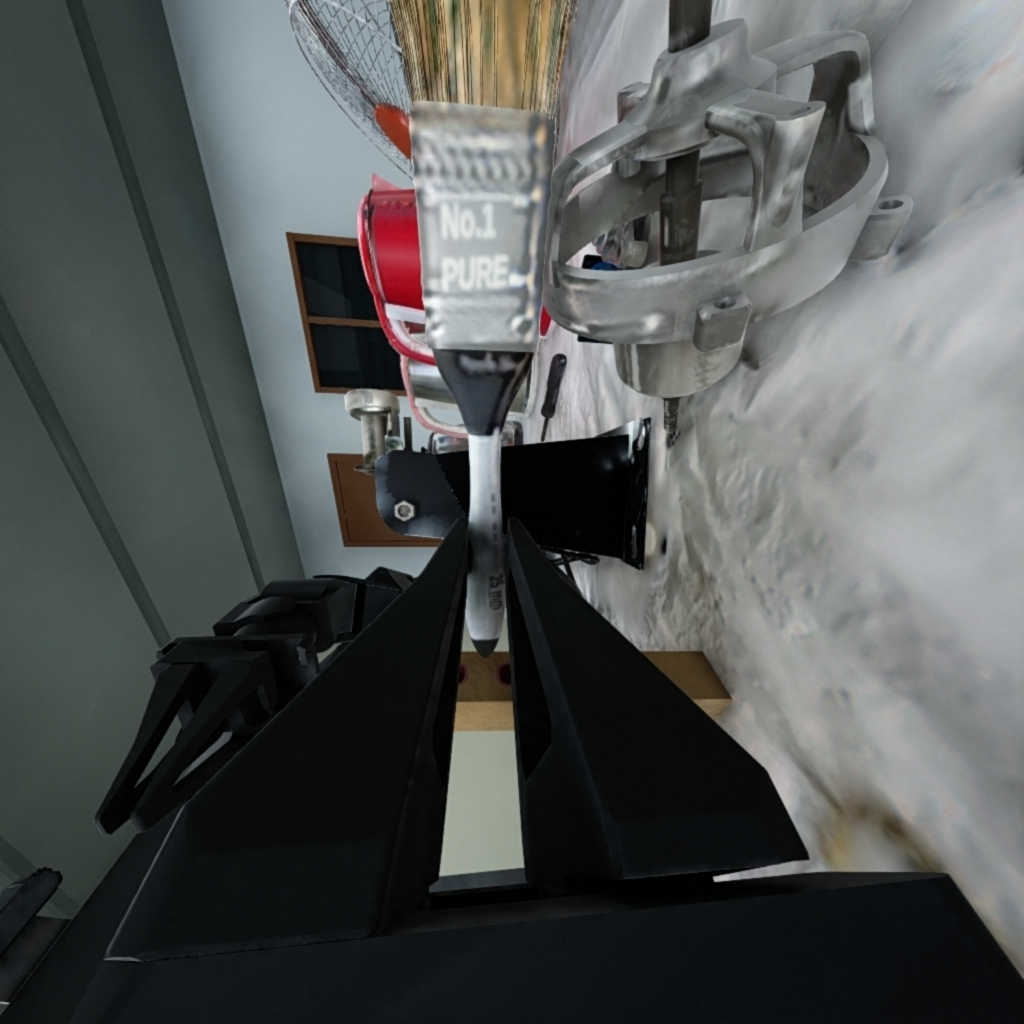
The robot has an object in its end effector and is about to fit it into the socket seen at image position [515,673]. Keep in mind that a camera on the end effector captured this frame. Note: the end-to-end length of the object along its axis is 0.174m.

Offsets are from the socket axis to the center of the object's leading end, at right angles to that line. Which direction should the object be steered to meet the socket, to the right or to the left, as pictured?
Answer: It should be steered to the right.
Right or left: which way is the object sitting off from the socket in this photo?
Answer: left
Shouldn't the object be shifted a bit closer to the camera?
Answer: Yes
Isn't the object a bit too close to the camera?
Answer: No
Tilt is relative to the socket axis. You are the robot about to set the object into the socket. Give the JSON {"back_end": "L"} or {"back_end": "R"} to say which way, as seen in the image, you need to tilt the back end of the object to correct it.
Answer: {"back_end": "R"}
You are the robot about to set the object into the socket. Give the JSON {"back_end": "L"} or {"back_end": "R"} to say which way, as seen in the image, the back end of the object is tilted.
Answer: {"back_end": "L"}
